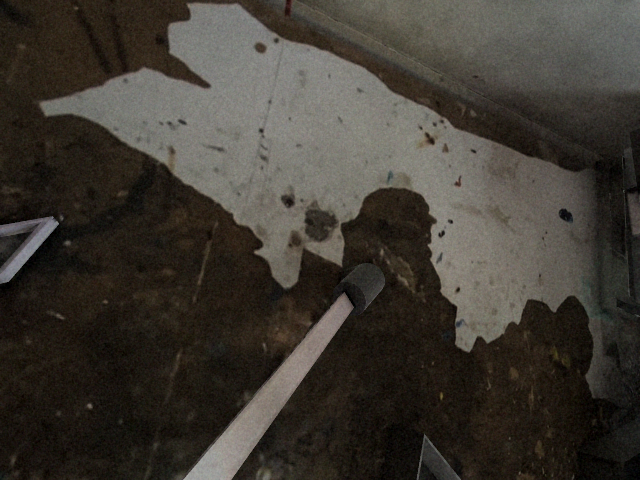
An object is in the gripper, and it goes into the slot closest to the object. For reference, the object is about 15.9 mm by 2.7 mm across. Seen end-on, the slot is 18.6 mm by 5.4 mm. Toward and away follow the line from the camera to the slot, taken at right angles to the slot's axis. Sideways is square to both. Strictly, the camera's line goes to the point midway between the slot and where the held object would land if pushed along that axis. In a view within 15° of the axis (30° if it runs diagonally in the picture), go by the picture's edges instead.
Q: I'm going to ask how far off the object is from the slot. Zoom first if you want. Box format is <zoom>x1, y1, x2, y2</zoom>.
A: <zoom>290, 260, 390, 360</zoom>
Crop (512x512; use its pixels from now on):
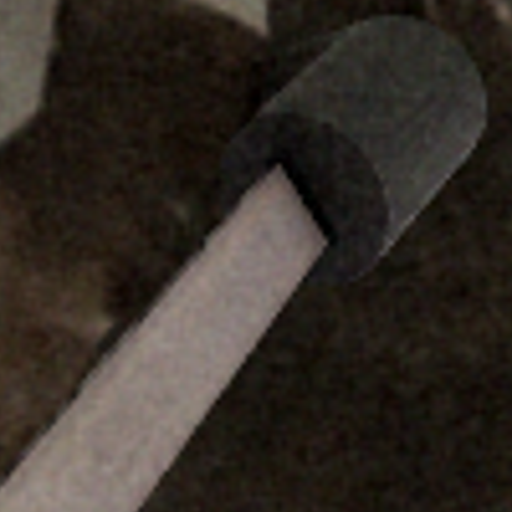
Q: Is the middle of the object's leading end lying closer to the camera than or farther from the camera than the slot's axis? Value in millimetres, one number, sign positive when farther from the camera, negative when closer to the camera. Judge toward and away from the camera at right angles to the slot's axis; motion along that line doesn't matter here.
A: 0.0
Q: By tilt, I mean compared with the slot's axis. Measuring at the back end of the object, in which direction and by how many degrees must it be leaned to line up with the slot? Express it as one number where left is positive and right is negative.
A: +3°
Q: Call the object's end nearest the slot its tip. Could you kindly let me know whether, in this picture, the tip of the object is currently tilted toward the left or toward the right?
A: The tip is tilted toward the left.
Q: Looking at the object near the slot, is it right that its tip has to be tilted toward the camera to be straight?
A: Yes
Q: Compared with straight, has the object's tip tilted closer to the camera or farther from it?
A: Farther from the camera.
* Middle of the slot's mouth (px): (301, 200)
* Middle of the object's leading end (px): (296, 206)
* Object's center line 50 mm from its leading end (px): (195, 334)
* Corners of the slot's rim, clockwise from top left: (262, 158), (287, 147), (340, 242), (315, 252)
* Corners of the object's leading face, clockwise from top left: (266, 169), (278, 163), (327, 243), (314, 249)
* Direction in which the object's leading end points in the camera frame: [0.36, -0.22, 0.90]
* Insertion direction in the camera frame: [0.48, -0.28, 0.83]
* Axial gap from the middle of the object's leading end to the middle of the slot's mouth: 2.2 mm
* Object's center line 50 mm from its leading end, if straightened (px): (157, 348)
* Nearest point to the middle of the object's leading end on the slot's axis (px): (296, 205)
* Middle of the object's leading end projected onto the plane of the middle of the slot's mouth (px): (302, 201)
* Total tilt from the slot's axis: 8 degrees
